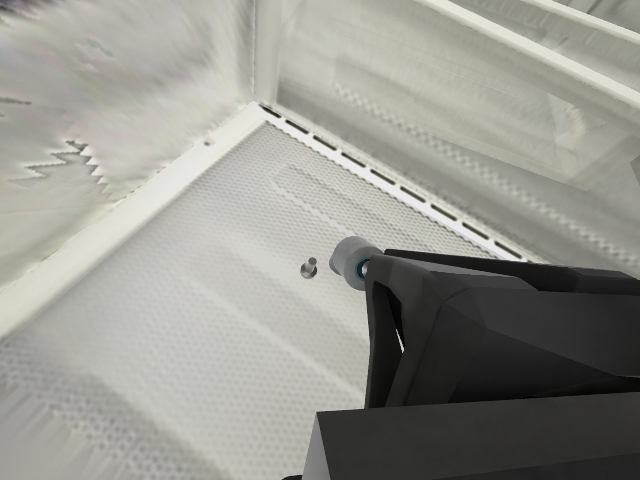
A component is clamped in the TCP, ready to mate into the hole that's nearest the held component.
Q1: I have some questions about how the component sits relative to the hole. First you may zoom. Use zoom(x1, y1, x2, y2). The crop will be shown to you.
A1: zoom(310, 220, 410, 320)
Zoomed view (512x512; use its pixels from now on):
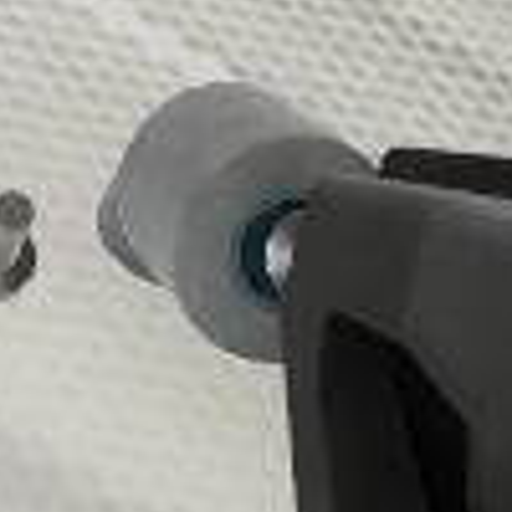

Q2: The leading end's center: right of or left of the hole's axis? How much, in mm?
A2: 0 mm

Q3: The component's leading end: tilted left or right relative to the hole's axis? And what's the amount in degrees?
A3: 3.9° left

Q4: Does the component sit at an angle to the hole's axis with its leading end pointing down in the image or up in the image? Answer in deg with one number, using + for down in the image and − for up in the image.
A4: 26.6

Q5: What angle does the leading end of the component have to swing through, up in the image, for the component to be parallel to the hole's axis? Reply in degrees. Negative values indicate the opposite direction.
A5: 26.6

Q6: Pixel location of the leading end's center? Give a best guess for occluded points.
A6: [301, 261]

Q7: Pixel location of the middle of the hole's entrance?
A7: [290, 252]

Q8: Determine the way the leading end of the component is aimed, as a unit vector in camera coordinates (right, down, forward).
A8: [-0.25, 0.22, 0.94]

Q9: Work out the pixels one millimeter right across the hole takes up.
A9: 10.2

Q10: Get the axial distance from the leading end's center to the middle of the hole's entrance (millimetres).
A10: 2

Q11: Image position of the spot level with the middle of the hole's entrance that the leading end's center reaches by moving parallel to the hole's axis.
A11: [292, 253]

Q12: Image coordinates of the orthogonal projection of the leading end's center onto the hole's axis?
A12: [299, 260]

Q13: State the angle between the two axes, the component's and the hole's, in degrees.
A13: 26.9
